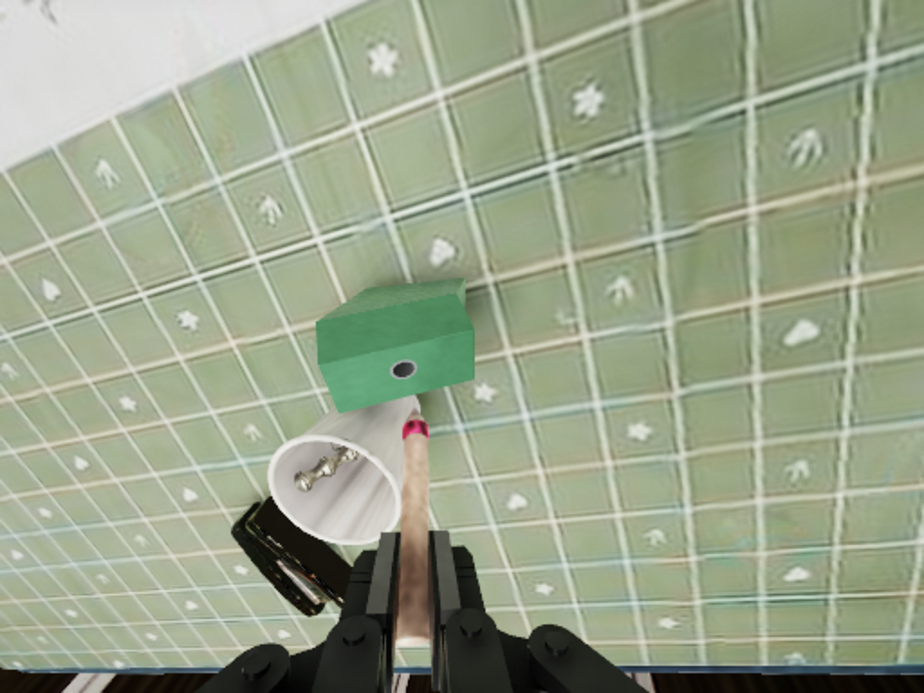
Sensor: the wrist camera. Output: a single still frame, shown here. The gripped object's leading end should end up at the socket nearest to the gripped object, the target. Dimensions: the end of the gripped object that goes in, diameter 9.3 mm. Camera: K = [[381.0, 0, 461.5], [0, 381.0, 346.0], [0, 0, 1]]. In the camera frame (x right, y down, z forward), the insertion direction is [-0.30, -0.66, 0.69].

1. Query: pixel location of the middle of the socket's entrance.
(403, 369)
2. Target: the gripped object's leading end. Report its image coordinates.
(414, 407)
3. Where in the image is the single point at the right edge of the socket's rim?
(414, 366)
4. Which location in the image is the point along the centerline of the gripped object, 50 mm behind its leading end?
(414, 508)
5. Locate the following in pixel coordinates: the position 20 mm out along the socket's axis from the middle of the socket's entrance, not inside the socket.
(412, 401)
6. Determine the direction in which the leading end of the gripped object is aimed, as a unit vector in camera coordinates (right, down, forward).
[-0.09, -0.66, 0.74]
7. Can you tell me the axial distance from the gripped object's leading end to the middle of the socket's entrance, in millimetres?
11 mm
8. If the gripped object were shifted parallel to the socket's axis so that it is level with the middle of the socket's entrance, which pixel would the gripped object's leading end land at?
(409, 389)
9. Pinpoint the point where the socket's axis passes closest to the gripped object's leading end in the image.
(408, 387)
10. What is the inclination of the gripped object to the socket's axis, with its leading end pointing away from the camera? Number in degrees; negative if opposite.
+3
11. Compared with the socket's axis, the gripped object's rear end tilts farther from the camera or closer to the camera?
Closer
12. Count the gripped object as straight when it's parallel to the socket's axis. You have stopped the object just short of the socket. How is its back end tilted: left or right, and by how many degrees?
Left, 12°
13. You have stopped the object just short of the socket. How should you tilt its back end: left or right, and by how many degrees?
Right, 12°
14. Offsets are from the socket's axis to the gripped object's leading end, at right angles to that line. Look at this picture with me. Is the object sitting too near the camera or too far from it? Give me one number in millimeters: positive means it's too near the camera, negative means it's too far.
-15 mm
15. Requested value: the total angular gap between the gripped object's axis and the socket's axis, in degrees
12°
